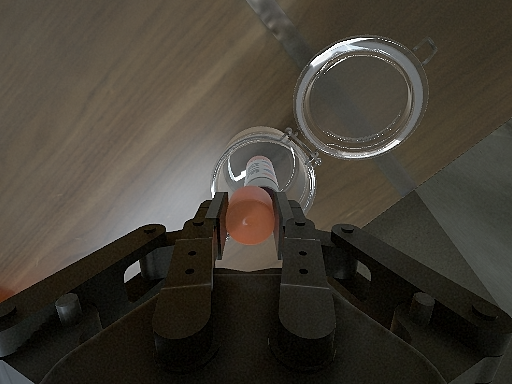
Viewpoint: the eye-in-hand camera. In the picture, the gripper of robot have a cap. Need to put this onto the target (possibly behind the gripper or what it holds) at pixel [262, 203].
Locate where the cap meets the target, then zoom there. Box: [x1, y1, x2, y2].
[190, 140, 310, 260]
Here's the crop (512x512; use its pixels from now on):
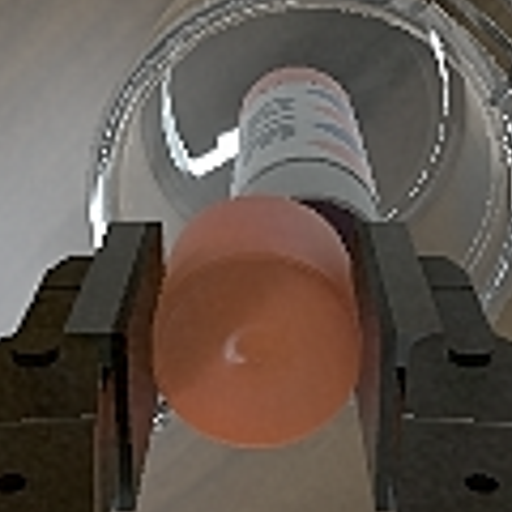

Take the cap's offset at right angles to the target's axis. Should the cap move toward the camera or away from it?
away
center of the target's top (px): (308, 270)
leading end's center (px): (258, 283)
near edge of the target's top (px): (307, 193)
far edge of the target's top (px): (310, 344)
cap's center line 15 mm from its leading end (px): (257, 325)
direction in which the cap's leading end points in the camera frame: [-0.01, -0.32, 0.95]
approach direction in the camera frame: [-0.01, -0.32, 0.95]
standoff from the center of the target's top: 11.6 mm
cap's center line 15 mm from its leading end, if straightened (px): (257, 325)
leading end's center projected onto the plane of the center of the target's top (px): (259, 255)
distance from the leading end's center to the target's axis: 8.0 mm
